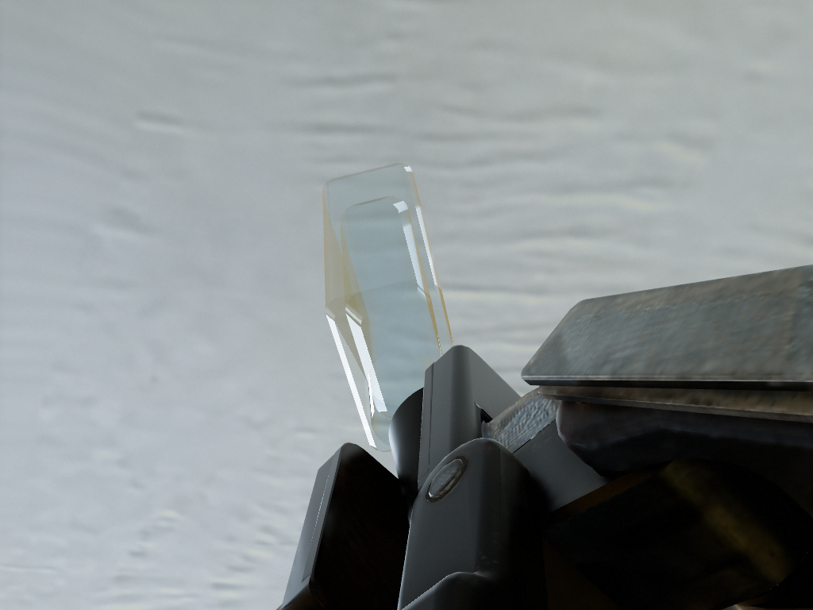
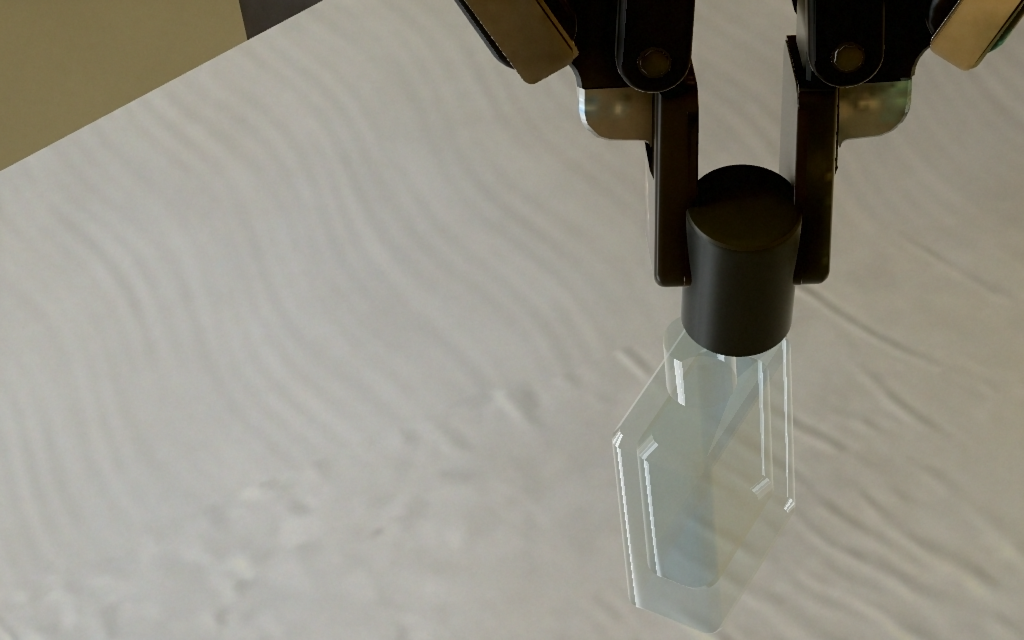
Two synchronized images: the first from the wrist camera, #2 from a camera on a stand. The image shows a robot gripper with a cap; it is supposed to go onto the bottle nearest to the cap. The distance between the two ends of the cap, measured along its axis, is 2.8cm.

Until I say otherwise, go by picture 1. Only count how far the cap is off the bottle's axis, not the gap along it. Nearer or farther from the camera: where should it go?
farther
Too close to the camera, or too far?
Too close.
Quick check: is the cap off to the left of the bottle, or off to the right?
It's off to the right.
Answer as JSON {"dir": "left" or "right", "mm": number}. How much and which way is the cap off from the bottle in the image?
{"dir": "right", "mm": 6.2}
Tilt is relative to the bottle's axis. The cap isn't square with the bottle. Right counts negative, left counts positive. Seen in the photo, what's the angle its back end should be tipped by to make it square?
5°
